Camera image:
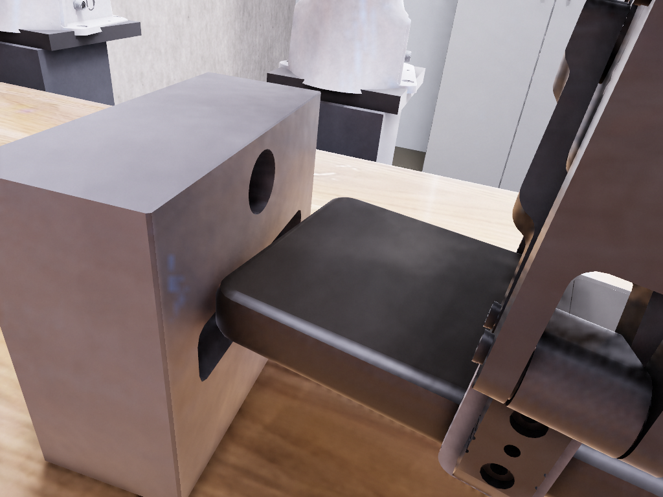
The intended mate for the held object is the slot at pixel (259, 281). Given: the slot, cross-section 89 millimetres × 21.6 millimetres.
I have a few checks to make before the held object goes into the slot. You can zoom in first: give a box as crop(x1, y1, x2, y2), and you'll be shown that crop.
crop(190, 0, 590, 400)
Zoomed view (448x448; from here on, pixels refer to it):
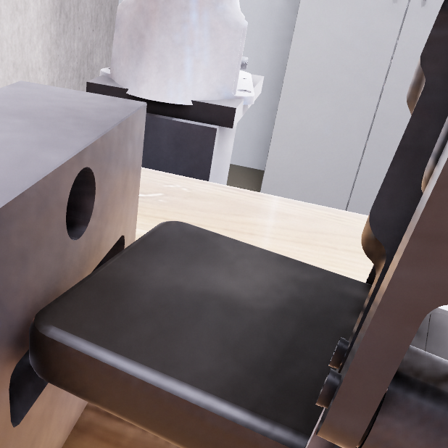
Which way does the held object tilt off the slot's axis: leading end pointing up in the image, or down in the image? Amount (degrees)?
8 deg up
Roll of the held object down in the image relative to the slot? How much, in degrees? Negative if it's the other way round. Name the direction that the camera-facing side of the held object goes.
-1
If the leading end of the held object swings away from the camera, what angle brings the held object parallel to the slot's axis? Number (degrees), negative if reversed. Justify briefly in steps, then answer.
If it were straight, the held object would be seen about 73° from end-on
It's seen about 65° from end-on
Its back end leans 73 - 65 = 8° closer to the camera, so its leading end points farther from the camera
Answer: -8
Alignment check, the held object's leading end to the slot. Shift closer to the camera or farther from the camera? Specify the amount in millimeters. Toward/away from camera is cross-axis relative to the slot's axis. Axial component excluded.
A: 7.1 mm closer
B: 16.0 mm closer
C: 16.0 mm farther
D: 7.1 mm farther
D
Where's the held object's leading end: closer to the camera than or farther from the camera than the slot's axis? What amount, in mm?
7.1 mm closer
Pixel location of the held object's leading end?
(103, 278)
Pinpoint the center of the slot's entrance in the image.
(78, 314)
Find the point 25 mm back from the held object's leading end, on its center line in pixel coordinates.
(174, 306)
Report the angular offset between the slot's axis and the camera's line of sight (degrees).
72
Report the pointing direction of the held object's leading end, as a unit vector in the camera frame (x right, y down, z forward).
[-0.88, -0.34, 0.34]
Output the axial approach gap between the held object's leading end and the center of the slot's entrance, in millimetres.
7.4
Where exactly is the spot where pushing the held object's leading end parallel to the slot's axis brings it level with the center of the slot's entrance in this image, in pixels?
(82, 273)
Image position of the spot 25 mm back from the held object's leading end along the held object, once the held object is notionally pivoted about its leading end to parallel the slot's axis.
(180, 297)
